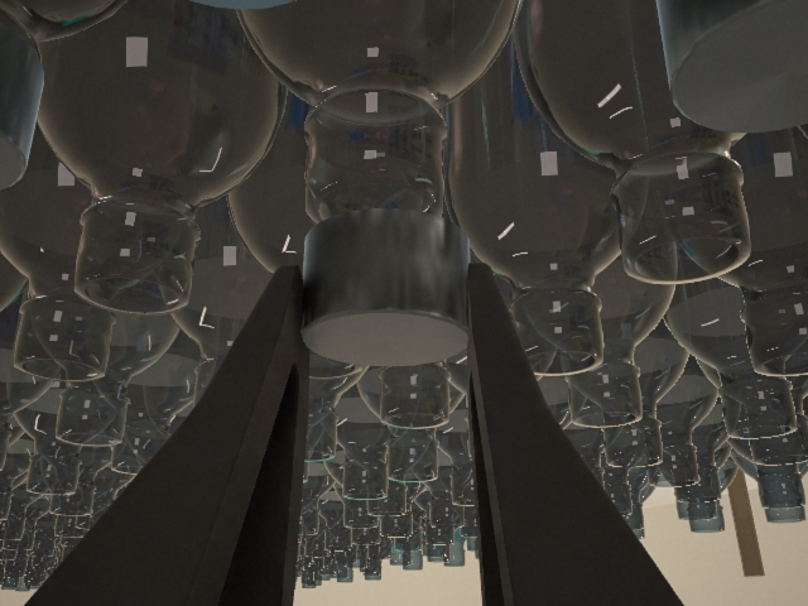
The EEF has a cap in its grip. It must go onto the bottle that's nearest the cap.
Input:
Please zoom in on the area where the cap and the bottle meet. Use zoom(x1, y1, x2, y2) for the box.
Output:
zoom(240, 50, 590, 400)
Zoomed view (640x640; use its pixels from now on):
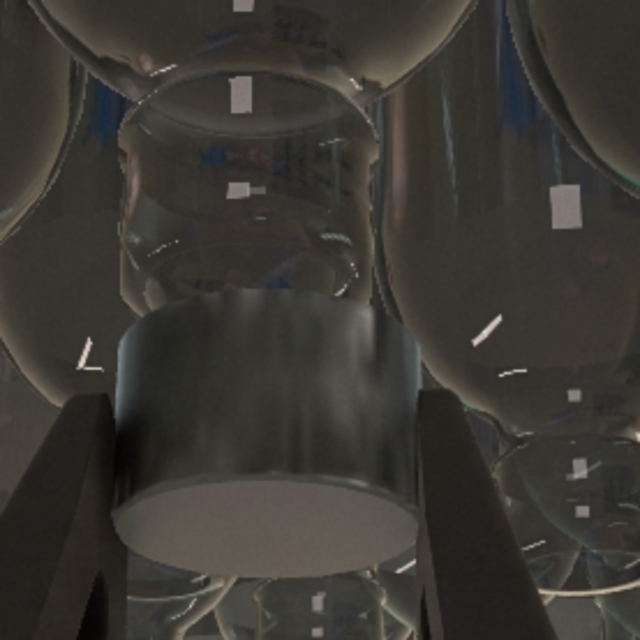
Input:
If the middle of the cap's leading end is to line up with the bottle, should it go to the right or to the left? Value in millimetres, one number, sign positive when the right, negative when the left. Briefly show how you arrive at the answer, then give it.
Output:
Leading end at (269, 359), bottle at (246, 296)
Gap along the axis ≈ 9.1 mm
Pushed straight on, it lands at (270, 274)
Its miss has a component of 23.6 px to the right
Scale that way ≈ 10.38 px/mm
Offset = 23.6 / 10.38 = 2.3 mm
Answer: -2.3
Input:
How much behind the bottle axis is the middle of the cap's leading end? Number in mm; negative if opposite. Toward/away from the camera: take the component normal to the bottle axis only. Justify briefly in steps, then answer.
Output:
Leading end at (269, 359), bottle at (246, 296)
Gap along the axis ≈ 9.1 mm
Pushed straight on, it lands at (270, 274)
Its miss has a component of 22.7 px toward the viewer
Scale that way ≈ 5.08 px/mm
Offset = 22.7 / 5.08 = 4.5 mm
Answer: -4.5
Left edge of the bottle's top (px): (120, 294)
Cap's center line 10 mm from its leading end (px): (268, 460)
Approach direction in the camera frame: [0.00, -0.93, 0.38]
